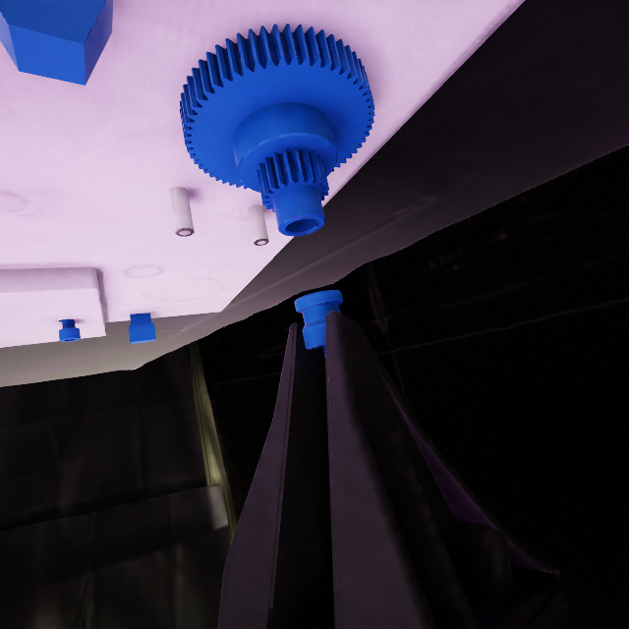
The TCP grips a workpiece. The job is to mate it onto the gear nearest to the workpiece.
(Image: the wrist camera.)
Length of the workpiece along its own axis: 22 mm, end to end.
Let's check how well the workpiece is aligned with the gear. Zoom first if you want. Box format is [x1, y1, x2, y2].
[210, 150, 400, 340]
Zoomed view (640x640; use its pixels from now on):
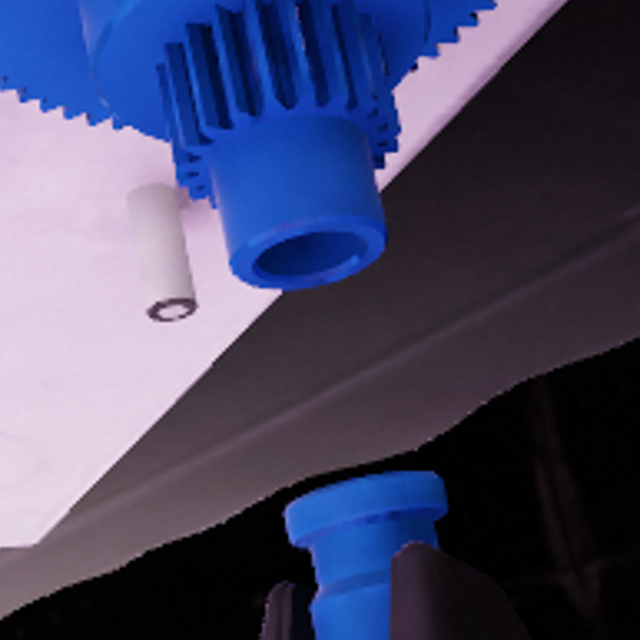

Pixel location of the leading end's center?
(362, 492)

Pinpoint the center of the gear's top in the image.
(310, 258)

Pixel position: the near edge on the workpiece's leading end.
(359, 476)

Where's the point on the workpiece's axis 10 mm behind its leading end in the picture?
(385, 601)

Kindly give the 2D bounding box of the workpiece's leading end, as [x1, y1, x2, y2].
[283, 469, 441, 514]

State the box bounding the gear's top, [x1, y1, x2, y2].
[230, 219, 390, 292]

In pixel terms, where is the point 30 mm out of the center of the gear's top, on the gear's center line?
(375, 566)

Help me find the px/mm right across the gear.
10.6

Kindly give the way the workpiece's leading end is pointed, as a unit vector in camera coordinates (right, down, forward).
[-0.21, -0.97, 0.14]

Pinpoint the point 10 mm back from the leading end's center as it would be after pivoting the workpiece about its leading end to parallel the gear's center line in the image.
(385, 601)

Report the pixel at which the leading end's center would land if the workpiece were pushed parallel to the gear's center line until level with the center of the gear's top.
(311, 250)

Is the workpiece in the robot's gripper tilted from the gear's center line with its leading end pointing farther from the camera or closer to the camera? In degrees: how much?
1 deg closer

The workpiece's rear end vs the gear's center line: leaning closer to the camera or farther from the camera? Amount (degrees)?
1 deg farther

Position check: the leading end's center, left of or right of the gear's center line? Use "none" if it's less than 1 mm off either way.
none

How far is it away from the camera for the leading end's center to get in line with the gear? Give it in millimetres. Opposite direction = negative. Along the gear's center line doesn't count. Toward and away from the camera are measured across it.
2

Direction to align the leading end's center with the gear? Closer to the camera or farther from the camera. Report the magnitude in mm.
2 mm farther
